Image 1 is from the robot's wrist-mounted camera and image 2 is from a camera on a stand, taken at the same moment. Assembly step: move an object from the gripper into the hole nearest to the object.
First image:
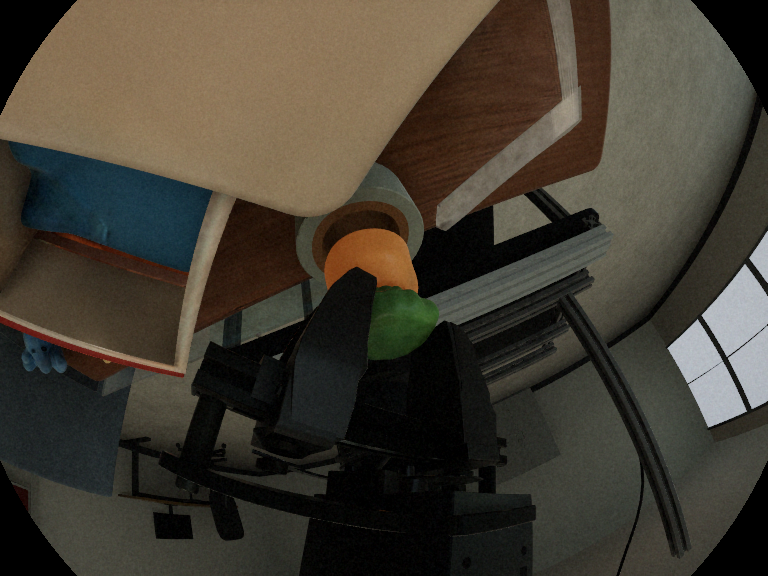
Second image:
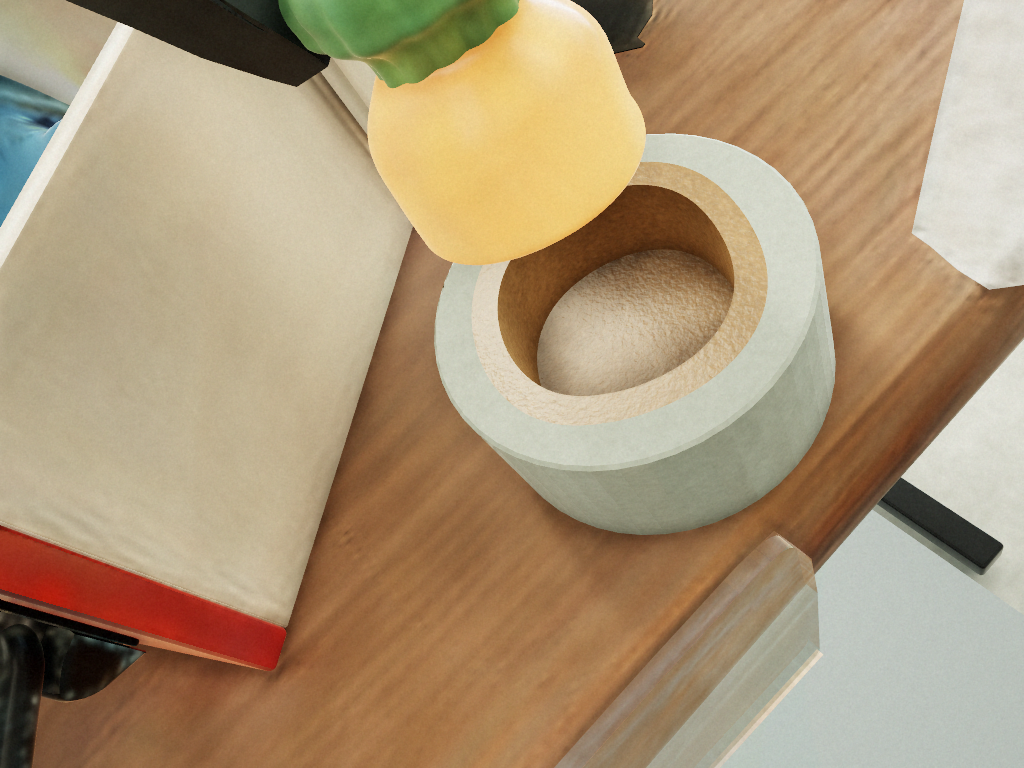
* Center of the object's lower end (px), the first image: (368, 267)
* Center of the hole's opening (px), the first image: (362, 244)
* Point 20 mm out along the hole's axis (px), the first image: (370, 272)
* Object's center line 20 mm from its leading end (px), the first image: (378, 296)
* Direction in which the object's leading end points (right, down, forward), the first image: [-0.23, -0.62, 0.75]
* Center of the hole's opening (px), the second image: (609, 284)
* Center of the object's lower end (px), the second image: (530, 171)
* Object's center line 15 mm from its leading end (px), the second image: (483, 91)
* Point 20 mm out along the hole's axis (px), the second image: (571, 210)
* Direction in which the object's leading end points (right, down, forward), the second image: [0.45, 0.56, 0.69]
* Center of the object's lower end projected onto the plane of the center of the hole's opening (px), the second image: (580, 262)
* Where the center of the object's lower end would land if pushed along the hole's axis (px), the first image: (357, 233)

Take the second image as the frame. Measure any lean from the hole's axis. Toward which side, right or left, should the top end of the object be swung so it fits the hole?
right

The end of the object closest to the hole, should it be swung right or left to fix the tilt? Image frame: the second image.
It should be swung left.

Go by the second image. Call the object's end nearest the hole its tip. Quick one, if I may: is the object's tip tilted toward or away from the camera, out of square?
Toward

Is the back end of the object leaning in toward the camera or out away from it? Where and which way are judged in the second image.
away

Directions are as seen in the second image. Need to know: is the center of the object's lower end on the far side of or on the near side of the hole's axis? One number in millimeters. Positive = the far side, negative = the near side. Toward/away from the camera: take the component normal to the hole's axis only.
7.5

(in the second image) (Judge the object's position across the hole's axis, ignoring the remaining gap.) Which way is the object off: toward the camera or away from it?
Away from the camera, 7.5 mm.

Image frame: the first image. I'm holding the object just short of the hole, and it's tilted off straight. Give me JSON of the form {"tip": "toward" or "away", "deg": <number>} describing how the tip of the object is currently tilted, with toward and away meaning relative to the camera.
{"tip": "away", "deg": 9}

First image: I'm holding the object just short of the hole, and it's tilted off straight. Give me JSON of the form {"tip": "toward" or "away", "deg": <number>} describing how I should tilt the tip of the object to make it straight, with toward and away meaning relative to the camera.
{"tip": "toward", "deg": 9}
